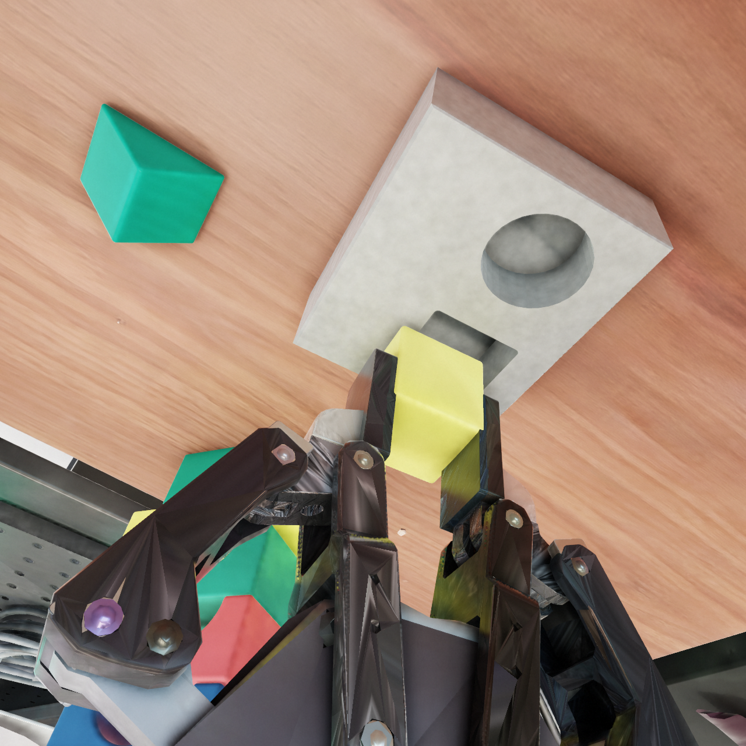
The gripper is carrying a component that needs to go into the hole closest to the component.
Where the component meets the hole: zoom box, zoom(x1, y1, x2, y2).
zoom(210, 250, 560, 600)
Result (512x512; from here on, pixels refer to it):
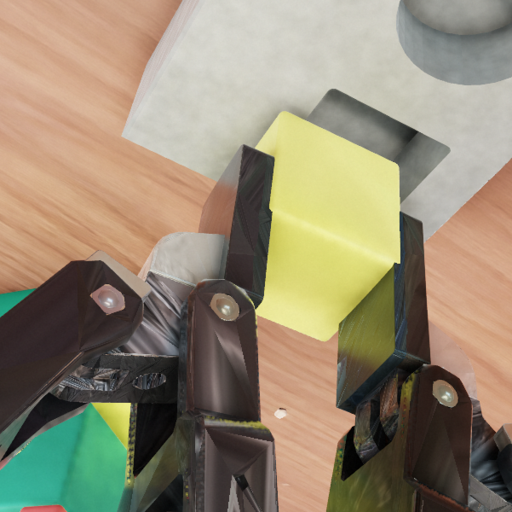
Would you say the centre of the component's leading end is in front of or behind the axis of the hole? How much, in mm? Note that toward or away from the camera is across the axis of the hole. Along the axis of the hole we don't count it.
behind, 3.5 mm
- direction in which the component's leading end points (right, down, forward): [0.12, -0.68, 0.73]
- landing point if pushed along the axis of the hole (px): [308, 172]
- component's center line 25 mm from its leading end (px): [300, 264]
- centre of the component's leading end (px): [308, 178]
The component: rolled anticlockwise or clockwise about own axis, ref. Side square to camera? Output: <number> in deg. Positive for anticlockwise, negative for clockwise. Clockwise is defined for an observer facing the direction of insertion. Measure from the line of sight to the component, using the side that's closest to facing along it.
-26
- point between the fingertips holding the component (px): [312, 208]
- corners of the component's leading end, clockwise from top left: [282, 106], [401, 163], [330, 242], [220, 193]
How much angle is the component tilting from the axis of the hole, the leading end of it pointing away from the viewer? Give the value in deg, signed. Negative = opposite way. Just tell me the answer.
0
